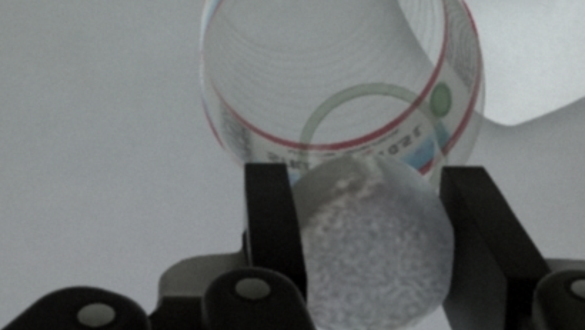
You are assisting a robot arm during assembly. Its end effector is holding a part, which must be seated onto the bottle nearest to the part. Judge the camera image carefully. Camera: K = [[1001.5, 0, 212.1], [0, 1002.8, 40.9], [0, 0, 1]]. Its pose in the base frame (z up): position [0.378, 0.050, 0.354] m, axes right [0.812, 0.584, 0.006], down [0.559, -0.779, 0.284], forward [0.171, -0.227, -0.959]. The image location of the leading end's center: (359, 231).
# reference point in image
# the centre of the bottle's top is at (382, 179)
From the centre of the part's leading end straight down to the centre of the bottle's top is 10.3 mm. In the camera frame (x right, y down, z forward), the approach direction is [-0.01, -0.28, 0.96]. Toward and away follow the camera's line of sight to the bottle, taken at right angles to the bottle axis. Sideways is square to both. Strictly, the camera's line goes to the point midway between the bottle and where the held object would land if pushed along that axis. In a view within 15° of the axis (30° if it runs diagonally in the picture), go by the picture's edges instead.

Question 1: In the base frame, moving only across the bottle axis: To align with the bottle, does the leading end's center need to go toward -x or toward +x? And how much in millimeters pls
2 mm +x
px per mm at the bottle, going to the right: 5.8

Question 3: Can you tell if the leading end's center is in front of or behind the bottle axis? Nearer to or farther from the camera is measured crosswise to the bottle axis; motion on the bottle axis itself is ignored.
behind

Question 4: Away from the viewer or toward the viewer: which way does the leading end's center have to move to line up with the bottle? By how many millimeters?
3 mm toward

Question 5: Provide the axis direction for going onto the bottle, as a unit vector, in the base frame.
[0.00, 0.00, -1.00]

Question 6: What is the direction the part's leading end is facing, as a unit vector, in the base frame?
[0.00, -0.01, -1.00]
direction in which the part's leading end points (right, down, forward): [-0.01, -0.27, 0.96]

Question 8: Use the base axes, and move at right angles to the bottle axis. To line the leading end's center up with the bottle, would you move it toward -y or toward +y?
+y
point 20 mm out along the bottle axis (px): (404, 233)
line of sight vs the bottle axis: 26.2°
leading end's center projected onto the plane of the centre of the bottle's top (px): (350, 204)
